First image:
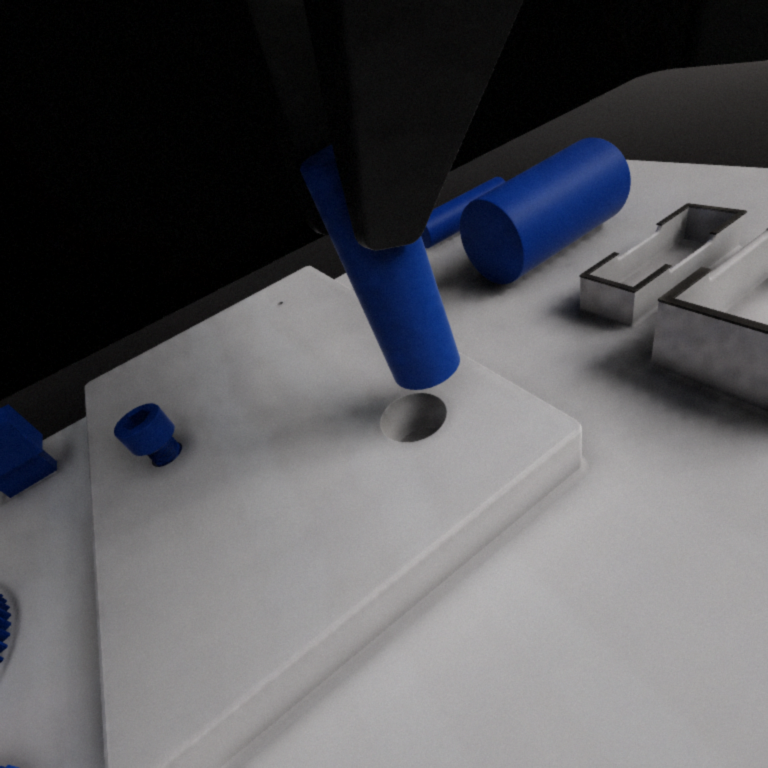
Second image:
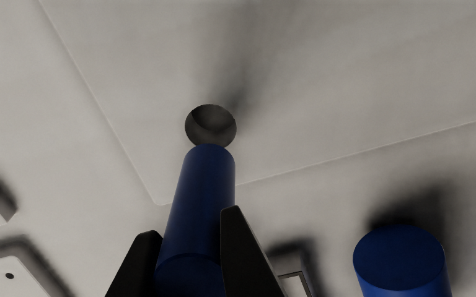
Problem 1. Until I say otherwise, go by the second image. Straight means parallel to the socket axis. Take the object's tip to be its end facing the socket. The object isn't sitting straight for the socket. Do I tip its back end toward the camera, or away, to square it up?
Away
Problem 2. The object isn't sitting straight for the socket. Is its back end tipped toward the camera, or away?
Toward
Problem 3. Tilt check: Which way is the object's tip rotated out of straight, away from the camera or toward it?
The tip is rotated 4.4° away from the camera.
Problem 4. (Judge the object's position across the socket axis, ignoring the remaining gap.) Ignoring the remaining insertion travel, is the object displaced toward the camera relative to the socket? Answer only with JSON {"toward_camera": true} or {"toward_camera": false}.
{"toward_camera": false}
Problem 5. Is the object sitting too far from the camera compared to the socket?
Yes
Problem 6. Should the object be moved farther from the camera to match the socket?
No
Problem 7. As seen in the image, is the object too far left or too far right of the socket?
Too far right
